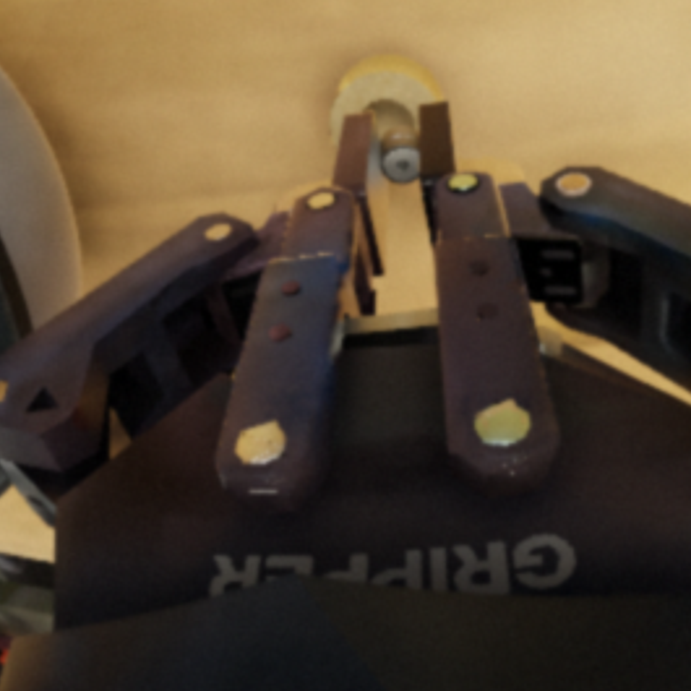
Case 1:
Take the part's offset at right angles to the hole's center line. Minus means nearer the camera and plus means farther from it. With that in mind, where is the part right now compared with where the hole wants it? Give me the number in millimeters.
-5.1 mm
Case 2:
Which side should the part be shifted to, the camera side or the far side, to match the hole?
The far side, 5.1 mm.
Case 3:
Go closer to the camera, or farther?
Farther.
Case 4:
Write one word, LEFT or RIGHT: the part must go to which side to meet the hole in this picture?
LEFT
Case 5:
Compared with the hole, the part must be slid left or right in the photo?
Left
